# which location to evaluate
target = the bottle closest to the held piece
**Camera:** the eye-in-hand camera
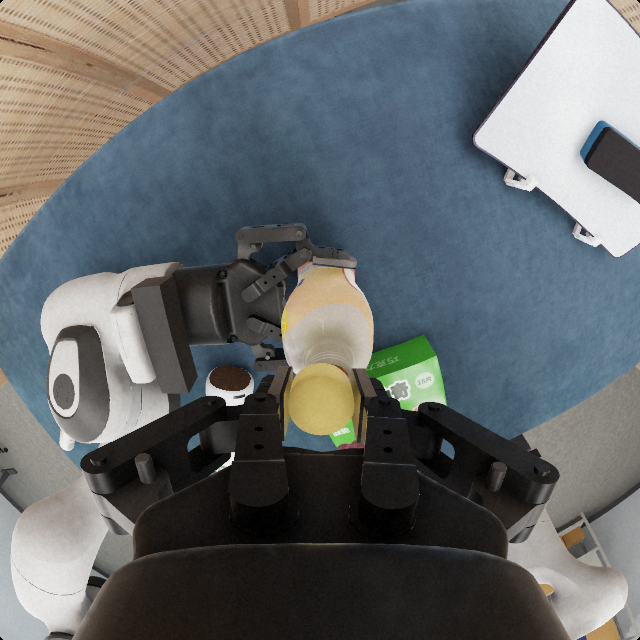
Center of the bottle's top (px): [328, 382]
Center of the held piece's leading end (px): [321, 391]
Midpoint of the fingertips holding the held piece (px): [321, 390]
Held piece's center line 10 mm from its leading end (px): [321, 399]
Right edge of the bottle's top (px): [353, 382]
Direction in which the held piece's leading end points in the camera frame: [0.00, -0.18, 0.98]
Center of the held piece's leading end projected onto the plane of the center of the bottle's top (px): [321, 383]
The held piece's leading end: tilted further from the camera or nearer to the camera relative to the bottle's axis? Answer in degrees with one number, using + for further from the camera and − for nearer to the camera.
14
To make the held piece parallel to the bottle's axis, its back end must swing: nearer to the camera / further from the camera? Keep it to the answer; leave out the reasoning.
Further
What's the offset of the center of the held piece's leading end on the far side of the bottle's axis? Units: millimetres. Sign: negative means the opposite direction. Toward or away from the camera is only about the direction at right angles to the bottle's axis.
0
